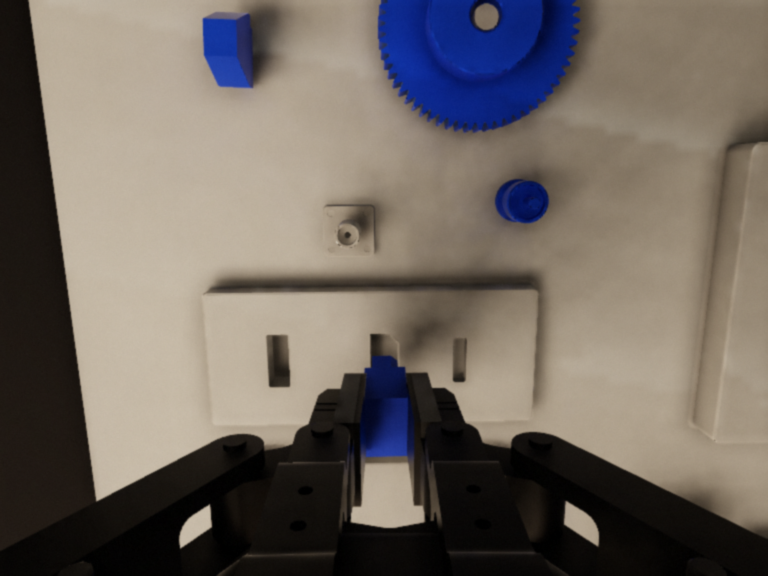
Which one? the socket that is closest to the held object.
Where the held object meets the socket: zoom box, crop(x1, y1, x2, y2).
crop(270, 270, 450, 450)
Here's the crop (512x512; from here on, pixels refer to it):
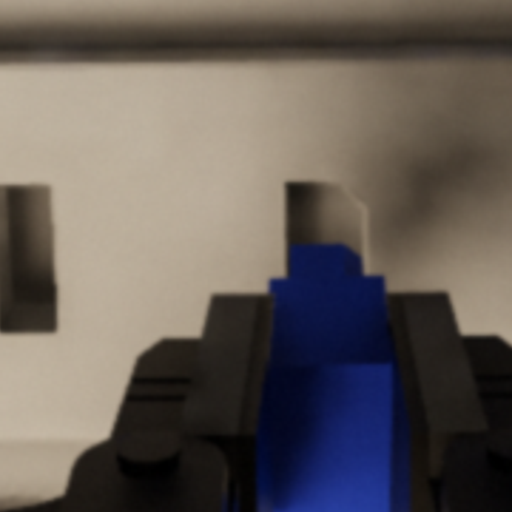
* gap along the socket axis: 12 mm
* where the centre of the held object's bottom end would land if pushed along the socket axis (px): (325, 268)
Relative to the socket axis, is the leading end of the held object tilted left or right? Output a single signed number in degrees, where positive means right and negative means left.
2
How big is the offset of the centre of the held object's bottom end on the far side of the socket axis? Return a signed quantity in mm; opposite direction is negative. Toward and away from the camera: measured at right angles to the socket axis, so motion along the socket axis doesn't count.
2
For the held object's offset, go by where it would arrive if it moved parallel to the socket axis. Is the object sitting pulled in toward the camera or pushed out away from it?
Pushed out away from the camera, 2 mm.
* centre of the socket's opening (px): (326, 253)
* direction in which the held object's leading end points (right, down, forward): [-0.01, -0.42, 0.91]
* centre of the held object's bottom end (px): (328, 304)
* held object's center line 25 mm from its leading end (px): (330, 444)
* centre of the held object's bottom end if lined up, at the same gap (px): (329, 288)
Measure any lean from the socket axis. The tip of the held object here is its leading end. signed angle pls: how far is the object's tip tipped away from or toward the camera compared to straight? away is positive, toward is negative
-13°
